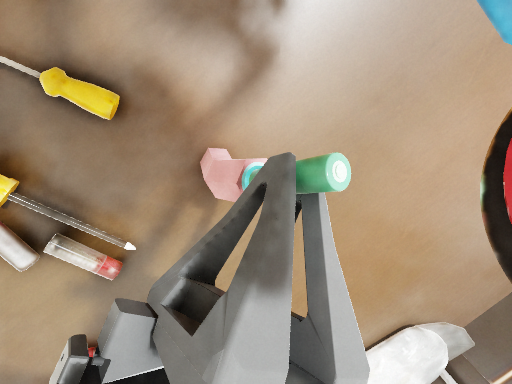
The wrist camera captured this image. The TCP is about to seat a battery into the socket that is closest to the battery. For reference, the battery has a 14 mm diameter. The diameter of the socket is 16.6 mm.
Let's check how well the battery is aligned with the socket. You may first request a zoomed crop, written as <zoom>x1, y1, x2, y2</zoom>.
<zoom>170, 100, 330, 260</zoom>
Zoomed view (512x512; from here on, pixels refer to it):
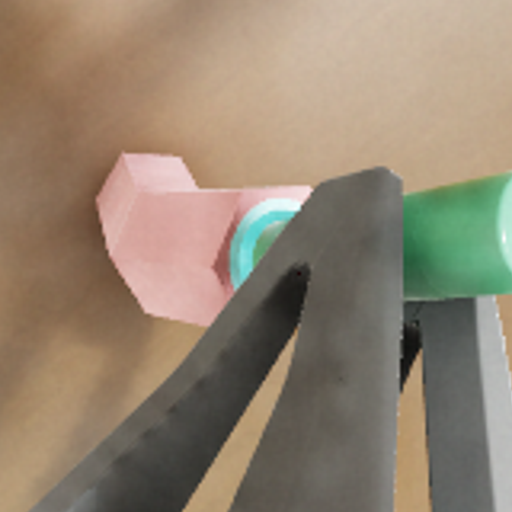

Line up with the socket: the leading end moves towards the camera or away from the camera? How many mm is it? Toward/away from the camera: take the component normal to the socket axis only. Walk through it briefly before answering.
Leading end at [286, 264], socket at [281, 259]
Gap along the axis ≈ 5.1 mm
Pushed straight in, it lands at [268, 262]
Its miss has a component of 12.6 px towards the camera
Scale that way ≈ 5.02 px/mm
Offset = 12.6 / 5.02 = 2.5 mm
So: away, 2.5 mm

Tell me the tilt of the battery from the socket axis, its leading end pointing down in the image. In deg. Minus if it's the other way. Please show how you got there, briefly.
Leading end at [286, 264]
30 mm back along its center line: [420, 245]
If it were straight, that would be at [421, 276]
The difference has a component of 30.7 px up in the image
At about 7.74 px/mm, that's 30.7 / 7.74 = 4.0 mm
Its tail end leans asin(4.0 / 30) = 8° that way, so its leading end points down in the image
So: 8

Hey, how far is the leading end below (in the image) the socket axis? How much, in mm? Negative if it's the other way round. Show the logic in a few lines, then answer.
Leading end at [286, 264], socket at [281, 259]
Gap along the axis ≈ 5.1 mm
Pushed straight in, it lands at [268, 262]
Its miss has a component of 4.0 px down in the image
Scale that way ≈ 6.13 px/mm
Offset = 4.0 / 6.13 = 0.7 mm
So: 0.7
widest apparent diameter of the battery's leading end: 89 px
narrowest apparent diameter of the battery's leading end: 72 px
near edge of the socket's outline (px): [238, 256]
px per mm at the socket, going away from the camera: 5.0
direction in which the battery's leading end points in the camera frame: [-0.57, 0.05, 0.82]
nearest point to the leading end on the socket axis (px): [300, 261]
